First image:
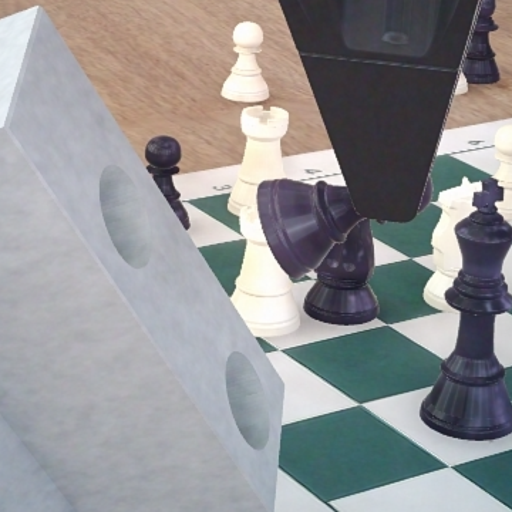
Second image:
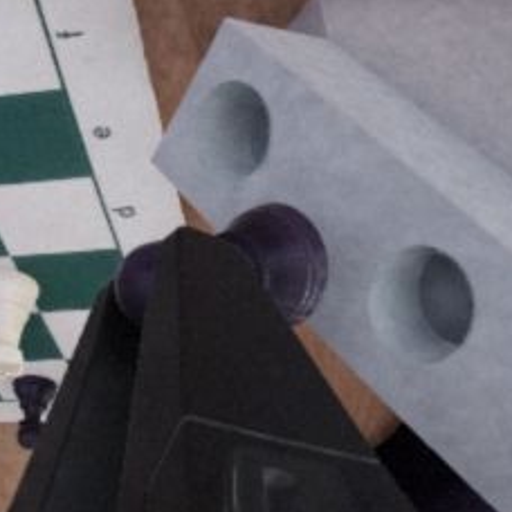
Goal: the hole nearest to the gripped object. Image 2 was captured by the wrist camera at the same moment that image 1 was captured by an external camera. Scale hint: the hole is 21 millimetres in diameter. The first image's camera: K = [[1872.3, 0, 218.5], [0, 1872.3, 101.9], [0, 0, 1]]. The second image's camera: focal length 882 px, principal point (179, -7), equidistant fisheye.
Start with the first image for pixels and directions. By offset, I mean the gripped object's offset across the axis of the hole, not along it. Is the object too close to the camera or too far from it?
Too far

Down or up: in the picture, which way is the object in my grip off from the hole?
down

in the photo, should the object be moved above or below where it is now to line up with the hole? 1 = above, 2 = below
1

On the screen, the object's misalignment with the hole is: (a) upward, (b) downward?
(b) downward

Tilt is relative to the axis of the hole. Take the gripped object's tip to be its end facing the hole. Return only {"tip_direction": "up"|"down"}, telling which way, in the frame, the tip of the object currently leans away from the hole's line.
{"tip_direction": "down"}

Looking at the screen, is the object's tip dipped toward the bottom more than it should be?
Yes
